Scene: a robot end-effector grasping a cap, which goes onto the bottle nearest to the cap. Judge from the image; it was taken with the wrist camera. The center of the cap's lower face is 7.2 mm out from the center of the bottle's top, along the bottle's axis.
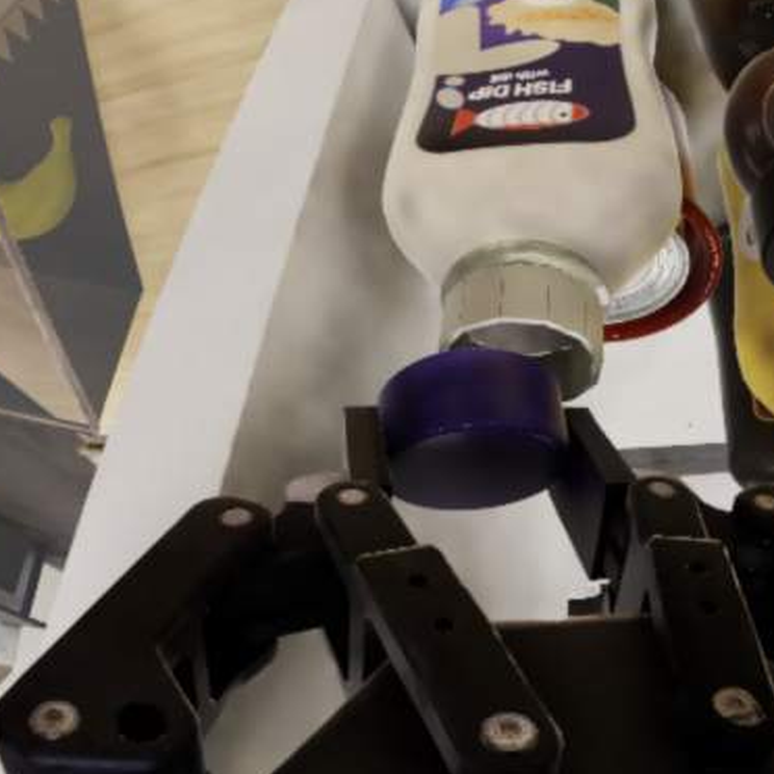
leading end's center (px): (467, 400)
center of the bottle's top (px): (519, 366)
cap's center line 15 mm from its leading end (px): (473, 462)
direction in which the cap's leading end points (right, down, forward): [-0.03, -0.83, 0.56]
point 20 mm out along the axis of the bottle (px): (513, 449)
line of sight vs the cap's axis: 59.8°
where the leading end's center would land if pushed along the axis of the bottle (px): (470, 372)
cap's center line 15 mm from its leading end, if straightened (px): (459, 463)
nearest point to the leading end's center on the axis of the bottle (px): (517, 395)
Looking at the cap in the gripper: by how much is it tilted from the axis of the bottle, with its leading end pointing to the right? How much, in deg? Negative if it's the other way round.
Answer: -10.9
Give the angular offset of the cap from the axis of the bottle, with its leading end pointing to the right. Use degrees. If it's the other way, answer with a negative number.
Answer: -10.9
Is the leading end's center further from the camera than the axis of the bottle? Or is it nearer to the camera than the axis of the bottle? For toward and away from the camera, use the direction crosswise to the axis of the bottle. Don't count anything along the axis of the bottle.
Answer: further
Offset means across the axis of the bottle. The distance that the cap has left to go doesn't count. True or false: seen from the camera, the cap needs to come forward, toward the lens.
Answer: True
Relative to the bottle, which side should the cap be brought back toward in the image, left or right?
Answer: Right
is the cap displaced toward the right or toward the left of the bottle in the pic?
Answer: toward the left
